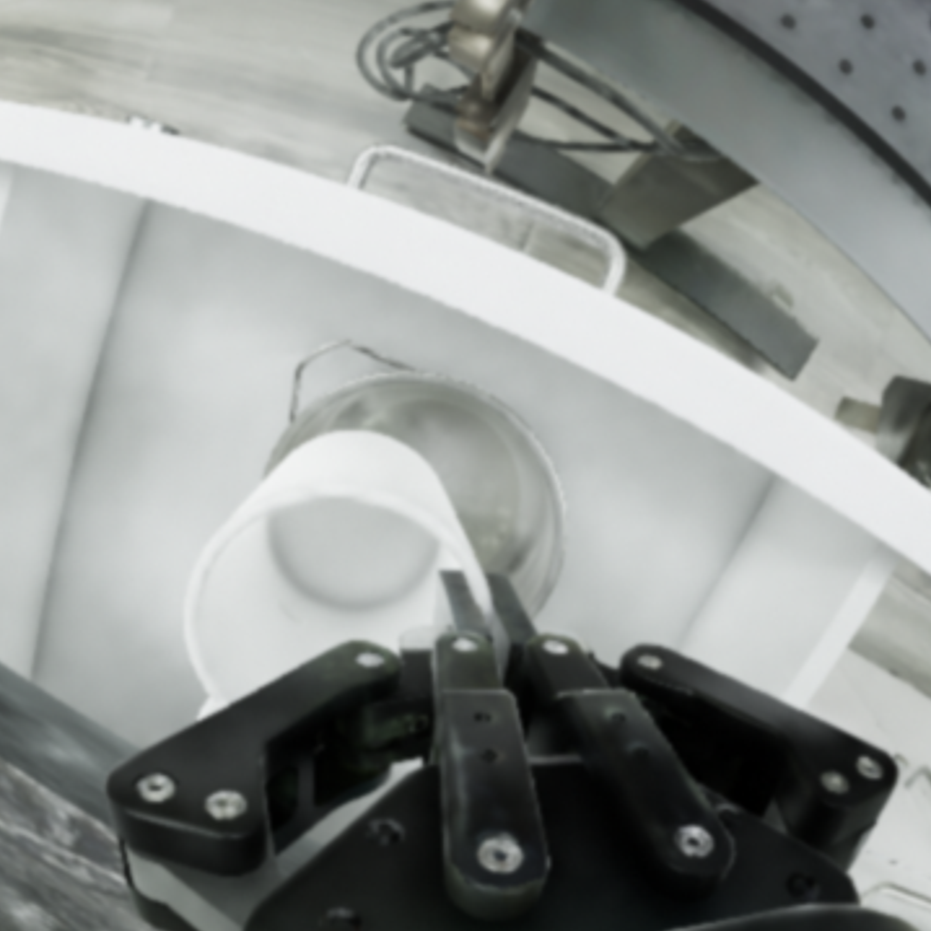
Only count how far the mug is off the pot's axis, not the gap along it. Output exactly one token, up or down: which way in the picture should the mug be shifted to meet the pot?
down
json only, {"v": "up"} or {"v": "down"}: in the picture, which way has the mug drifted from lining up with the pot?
{"v": "up"}
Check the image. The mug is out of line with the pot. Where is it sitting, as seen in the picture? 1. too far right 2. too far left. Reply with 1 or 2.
2
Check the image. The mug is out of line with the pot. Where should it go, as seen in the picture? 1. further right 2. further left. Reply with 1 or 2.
1
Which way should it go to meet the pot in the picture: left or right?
Right
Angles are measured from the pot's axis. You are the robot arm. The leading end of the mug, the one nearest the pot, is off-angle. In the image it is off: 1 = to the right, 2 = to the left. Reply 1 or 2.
2
